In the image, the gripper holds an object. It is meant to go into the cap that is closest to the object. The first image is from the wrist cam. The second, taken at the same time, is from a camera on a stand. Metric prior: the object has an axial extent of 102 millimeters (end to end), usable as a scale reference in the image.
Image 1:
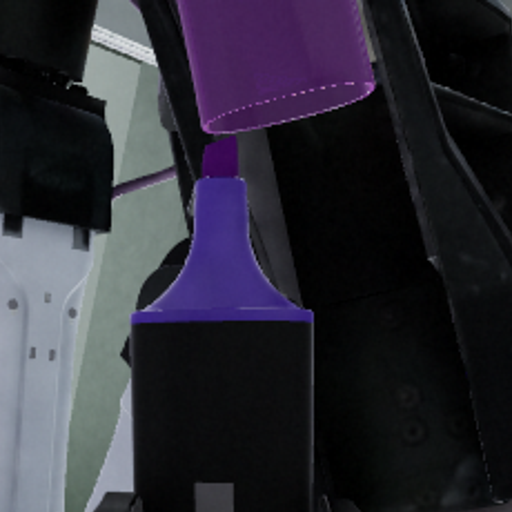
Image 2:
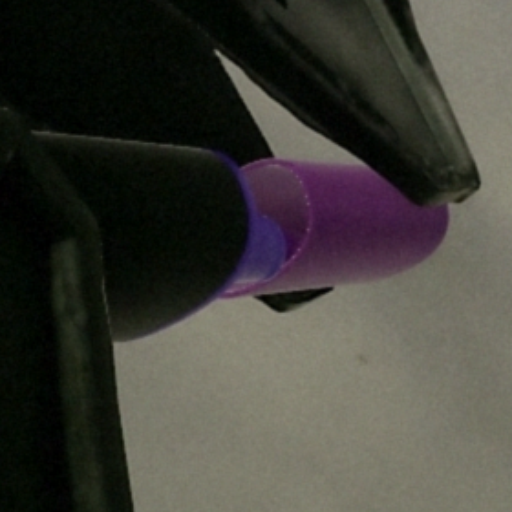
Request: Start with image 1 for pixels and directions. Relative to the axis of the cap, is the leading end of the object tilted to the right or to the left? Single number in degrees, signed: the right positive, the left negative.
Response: 12
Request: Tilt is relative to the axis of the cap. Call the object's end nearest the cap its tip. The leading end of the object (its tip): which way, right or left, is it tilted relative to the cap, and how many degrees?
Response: Right, 12°
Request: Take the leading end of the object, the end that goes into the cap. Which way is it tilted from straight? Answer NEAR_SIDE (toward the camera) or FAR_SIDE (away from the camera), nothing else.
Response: FAR_SIDE
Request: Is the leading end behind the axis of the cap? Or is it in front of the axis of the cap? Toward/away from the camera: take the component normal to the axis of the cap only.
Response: In front
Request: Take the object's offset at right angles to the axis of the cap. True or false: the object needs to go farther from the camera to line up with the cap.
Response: True
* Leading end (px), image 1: (221, 136)
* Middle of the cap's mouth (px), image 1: (288, 108)
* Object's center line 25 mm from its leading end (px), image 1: (222, 306)
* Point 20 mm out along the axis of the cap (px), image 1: (315, 238)
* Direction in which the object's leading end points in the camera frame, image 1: [-0.01, -1.00, -0.07]
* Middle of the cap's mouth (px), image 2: (243, 230)
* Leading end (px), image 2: (290, 249)
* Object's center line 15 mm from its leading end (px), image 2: (217, 248)
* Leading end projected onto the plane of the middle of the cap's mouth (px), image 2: (307, 248)
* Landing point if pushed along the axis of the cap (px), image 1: (217, 115)
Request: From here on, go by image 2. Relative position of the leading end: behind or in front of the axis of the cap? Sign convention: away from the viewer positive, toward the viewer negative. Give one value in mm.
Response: -12.0
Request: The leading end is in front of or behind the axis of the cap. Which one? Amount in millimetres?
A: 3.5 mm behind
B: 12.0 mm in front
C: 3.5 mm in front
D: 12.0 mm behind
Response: B
